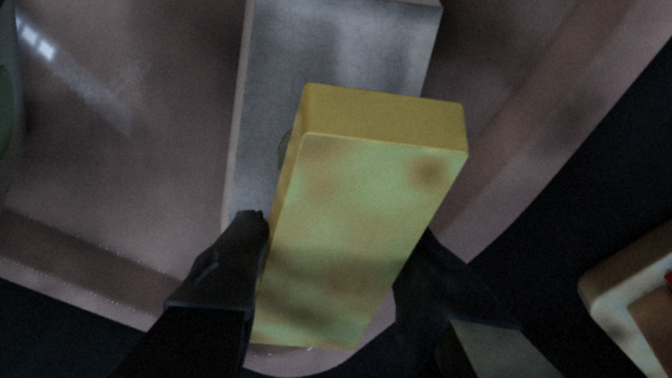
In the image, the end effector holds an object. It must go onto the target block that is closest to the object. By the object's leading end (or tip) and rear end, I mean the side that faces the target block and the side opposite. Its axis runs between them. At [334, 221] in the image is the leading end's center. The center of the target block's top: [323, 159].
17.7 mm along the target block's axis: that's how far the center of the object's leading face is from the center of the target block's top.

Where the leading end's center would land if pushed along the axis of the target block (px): [324, 167]
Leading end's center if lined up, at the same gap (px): [333, 213]
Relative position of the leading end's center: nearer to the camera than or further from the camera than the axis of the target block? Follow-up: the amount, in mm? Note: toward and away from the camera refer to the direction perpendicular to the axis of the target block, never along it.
2.0 mm further
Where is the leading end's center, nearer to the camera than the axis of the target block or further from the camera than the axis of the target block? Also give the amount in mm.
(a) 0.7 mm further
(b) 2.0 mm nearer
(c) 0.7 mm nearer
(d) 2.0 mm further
d
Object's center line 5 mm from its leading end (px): [334, 245]
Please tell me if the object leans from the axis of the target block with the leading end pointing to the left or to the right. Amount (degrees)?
9 degrees right
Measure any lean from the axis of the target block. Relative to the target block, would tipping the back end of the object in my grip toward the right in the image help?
Yes
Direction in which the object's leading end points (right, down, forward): [0.00, -0.82, 0.57]
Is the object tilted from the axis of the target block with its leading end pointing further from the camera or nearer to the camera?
Nearer
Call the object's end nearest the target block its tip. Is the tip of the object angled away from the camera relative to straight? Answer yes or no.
no
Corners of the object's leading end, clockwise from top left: [305, 80], [465, 102], [352, 311], [245, 302]
